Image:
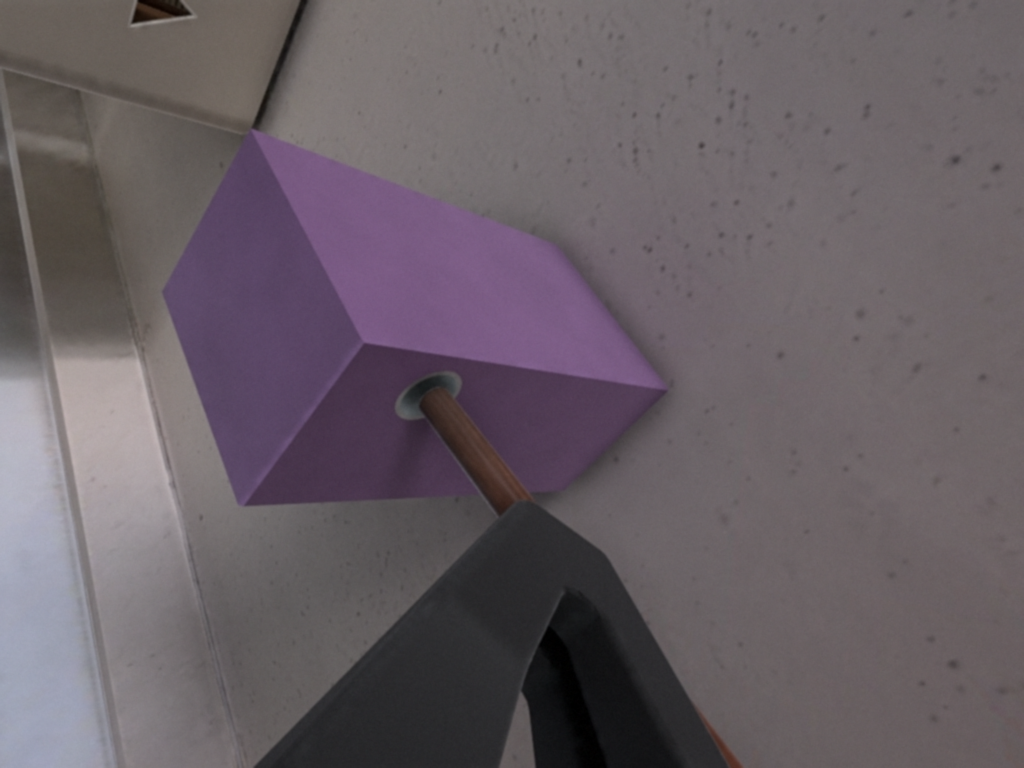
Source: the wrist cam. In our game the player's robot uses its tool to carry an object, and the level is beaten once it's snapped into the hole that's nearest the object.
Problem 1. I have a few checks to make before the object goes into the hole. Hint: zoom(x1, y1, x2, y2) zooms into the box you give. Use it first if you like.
zoom(350, 340, 510, 500)
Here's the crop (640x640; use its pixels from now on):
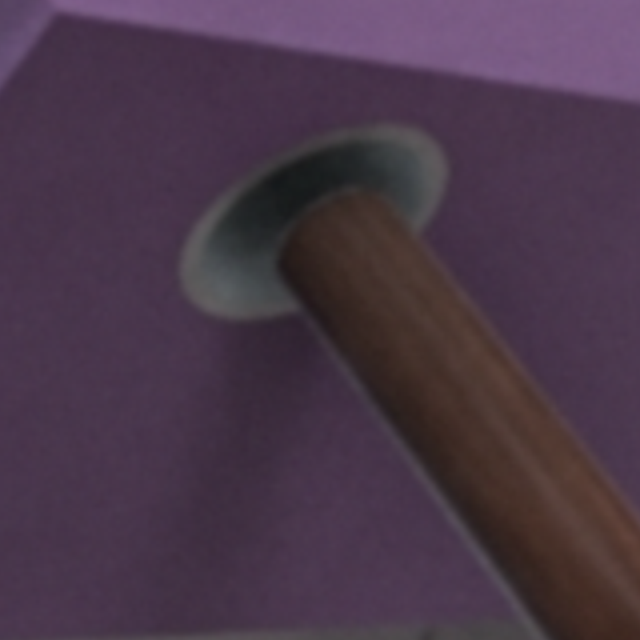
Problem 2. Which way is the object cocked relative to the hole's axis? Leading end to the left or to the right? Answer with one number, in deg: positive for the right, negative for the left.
-7
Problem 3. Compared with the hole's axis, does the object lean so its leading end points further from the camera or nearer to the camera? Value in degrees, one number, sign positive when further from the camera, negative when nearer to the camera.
-9
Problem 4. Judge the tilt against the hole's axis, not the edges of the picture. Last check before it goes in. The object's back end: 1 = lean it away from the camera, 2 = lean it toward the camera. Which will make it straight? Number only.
2
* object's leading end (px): (320, 222)
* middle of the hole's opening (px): (315, 224)
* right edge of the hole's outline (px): (424, 163)
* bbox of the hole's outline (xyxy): [200, 139, 428, 304]
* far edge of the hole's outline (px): (346, 278)
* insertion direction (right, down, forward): [-0.47, -0.74, 0.48]
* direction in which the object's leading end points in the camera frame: [-0.60, -0.74, 0.32]
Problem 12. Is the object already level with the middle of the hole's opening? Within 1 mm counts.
yes
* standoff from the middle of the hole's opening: 0.5 mm
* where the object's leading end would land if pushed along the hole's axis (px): (314, 211)
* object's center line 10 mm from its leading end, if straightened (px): (446, 445)
